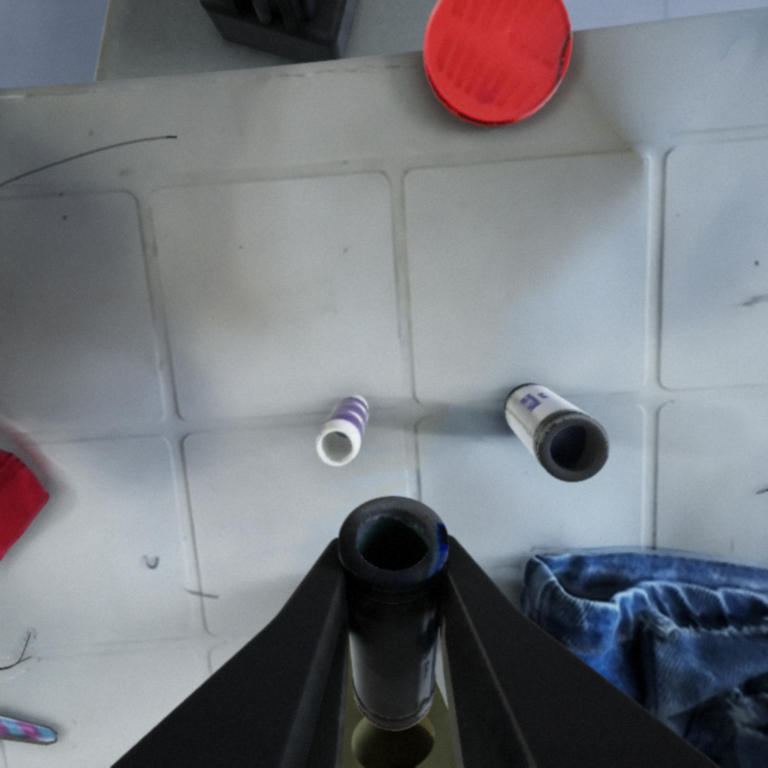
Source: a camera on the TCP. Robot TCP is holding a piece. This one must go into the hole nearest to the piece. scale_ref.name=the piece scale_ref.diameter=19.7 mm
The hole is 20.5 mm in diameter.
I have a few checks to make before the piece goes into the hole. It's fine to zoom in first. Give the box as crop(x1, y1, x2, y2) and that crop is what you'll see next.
crop(160, 328, 600, 768)
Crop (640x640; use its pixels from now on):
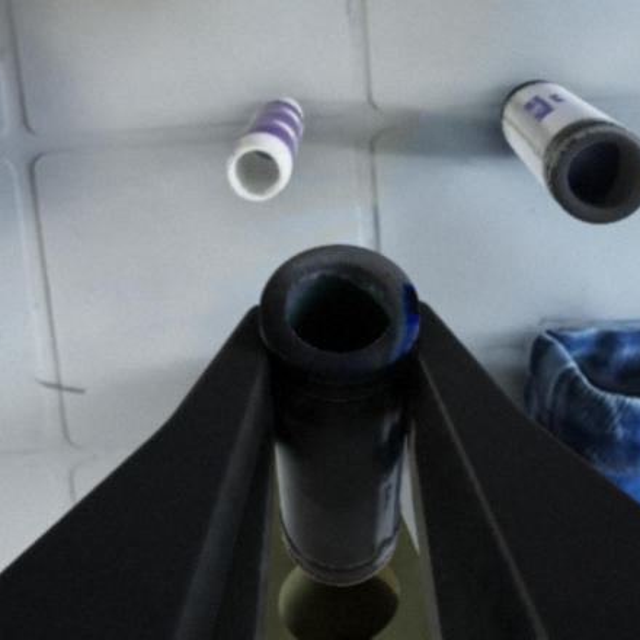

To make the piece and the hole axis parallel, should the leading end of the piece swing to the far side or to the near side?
near side

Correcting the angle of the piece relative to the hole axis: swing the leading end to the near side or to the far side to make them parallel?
near side

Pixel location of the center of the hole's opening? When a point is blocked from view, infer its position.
[338, 594]

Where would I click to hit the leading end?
[340, 519]

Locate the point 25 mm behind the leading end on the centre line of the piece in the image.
[339, 441]

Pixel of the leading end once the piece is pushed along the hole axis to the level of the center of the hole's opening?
[349, 591]

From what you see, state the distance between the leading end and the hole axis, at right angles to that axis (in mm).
1.8
